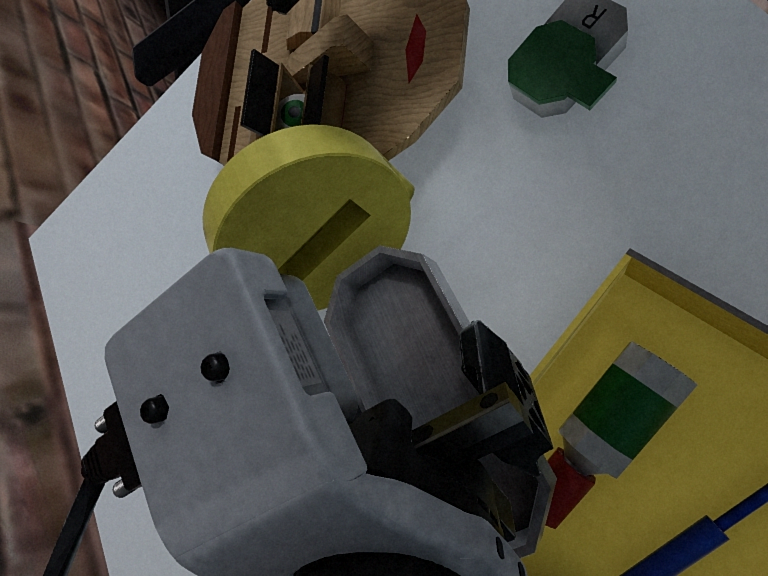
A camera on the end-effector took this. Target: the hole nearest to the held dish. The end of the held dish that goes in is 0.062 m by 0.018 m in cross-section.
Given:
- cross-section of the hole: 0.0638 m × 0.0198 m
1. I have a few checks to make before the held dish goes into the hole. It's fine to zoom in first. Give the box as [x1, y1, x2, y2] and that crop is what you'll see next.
[150, 110, 600, 560]
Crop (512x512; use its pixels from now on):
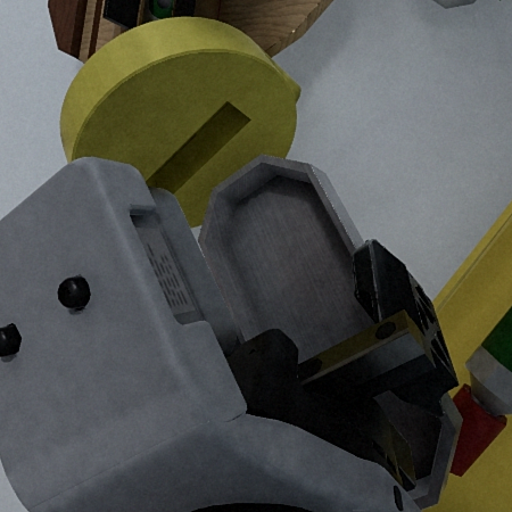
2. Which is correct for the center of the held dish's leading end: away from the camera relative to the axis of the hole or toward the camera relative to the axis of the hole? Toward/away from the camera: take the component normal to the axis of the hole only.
Toward
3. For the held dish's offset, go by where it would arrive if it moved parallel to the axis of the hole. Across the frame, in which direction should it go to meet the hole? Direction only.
left
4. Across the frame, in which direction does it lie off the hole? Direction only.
right
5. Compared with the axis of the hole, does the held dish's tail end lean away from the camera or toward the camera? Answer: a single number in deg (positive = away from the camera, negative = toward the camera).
+12.9
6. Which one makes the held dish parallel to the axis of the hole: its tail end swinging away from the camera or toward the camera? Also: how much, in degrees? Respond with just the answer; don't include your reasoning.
Toward, 12.9°
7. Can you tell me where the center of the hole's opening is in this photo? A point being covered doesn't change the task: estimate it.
(194, 154)
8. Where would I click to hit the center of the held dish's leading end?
(246, 176)
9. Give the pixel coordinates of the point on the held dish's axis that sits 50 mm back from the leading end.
(292, 273)
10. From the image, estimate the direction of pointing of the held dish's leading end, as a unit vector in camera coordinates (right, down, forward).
[-0.40, -0.83, 0.38]
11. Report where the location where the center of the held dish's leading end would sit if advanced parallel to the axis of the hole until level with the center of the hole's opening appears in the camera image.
(220, 134)
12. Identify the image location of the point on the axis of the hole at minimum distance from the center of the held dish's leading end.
(217, 198)
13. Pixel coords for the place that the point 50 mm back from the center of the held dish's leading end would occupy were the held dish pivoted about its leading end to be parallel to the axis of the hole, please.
(296, 259)
